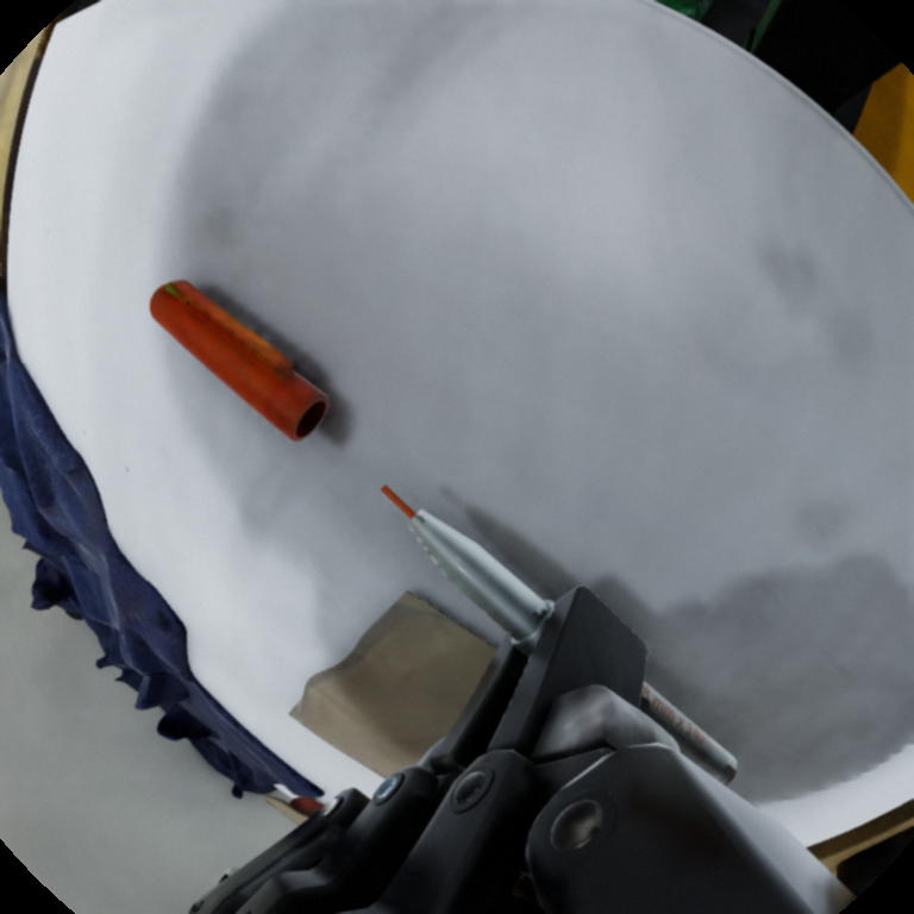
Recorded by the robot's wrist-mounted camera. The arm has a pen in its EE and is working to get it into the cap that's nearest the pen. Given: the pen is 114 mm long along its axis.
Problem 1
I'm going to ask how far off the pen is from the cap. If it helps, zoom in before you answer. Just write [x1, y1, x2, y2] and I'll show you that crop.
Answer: [230, 300, 600, 670]
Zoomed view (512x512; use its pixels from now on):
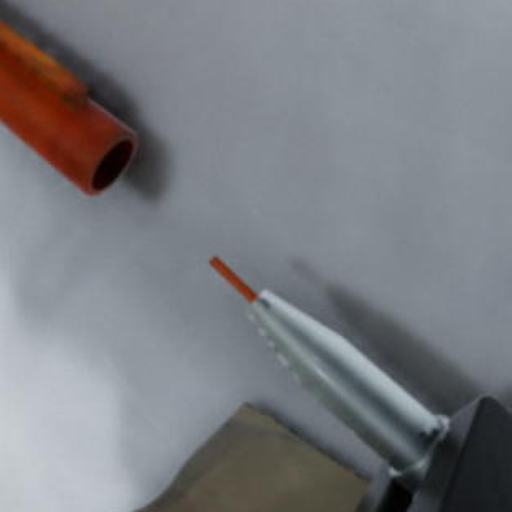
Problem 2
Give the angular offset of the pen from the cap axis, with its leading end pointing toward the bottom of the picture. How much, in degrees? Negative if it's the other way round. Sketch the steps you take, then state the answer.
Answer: Leading end at [212, 259]
30 mm back along its center line: [375, 409]
If it were straight, that would be at [392, 387]
The difference has a component of 27.1 px toward the bottom of the picture
At about 7.35 px/mm, that's 27.1 / 7.35 = 3.7 mm
Its back end leans asin(3.7 / 30) = 7° that way, so its leading end points toward the top of the picture
Answer: -7
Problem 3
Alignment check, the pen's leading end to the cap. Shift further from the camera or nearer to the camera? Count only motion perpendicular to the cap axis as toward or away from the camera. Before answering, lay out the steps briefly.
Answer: Leading end at [212, 259], cap at [112, 165]
Gap along the axis ≈ 22.7 mm
Pushed straight in, it lands at [89, 164]
Its miss has a component of 18.8 px nearer to the camera
Scale that way ≈ 2.6 px/mm
Offset = 18.8 / 2.6 = 7.2 mm
Answer: Further
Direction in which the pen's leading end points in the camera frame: [-0.73, -0.67, 0.07]
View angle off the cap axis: 68 deg
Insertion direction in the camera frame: [-0.81, -0.58, 0.05]
